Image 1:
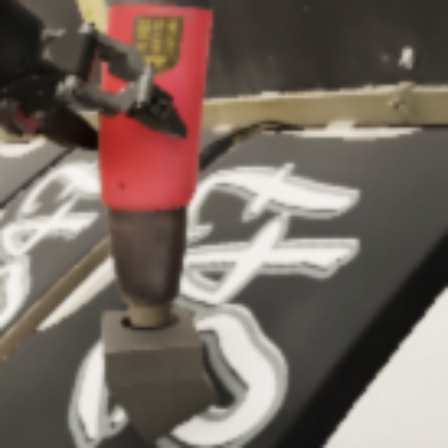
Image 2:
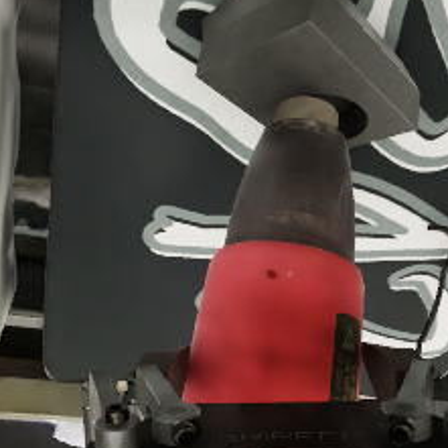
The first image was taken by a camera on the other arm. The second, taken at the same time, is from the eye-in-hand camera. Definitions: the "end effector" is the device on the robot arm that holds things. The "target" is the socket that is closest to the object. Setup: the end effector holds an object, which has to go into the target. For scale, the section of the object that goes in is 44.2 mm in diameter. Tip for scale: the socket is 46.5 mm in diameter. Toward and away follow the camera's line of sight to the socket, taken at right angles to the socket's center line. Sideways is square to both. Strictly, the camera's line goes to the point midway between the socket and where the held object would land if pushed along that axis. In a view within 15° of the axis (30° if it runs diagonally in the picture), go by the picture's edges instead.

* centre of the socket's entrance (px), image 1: (150, 320)
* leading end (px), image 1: (151, 320)
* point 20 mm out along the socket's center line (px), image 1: (149, 292)
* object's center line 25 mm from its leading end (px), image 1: (149, 284)
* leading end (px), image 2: (307, 114)
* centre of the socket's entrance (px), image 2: (323, 119)
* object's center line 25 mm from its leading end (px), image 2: (301, 157)
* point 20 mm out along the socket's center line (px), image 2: (319, 153)
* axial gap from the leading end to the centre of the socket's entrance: 3.9 mm
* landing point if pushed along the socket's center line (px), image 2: (307, 107)
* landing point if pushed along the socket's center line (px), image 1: (151, 325)

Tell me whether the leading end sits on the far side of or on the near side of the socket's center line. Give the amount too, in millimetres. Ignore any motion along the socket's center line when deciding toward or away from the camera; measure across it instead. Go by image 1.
near side, 13.4 mm

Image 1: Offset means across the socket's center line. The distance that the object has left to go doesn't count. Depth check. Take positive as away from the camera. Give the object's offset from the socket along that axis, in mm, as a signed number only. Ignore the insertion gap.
-13.4
